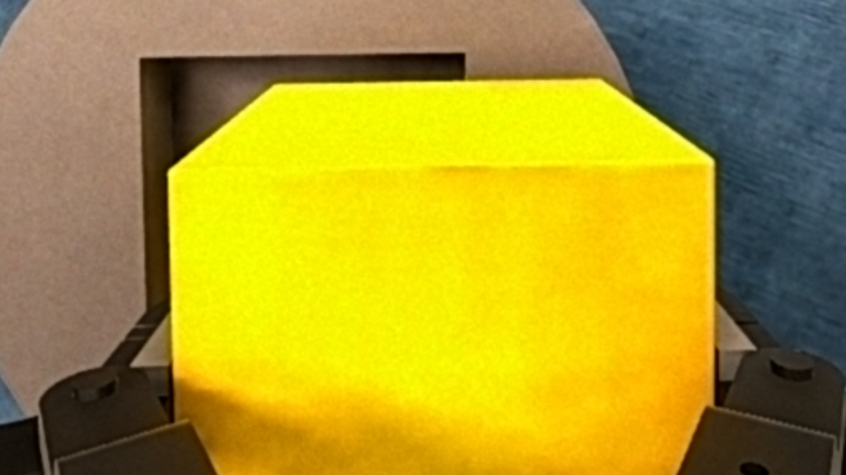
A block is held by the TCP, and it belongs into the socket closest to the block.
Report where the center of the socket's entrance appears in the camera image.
(306, 216)
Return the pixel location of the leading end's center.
(441, 242)
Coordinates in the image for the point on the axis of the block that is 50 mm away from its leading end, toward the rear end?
(445, 358)
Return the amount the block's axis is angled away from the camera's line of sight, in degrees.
20°
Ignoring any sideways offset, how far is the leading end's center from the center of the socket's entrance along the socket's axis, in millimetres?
2.2 mm
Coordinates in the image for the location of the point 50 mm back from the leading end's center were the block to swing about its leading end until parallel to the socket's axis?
(435, 356)
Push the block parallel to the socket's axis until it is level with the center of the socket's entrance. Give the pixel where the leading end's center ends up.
(441, 239)
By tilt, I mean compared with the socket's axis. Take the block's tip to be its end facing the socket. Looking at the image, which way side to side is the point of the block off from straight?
Left
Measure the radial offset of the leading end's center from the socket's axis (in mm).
29.6 mm
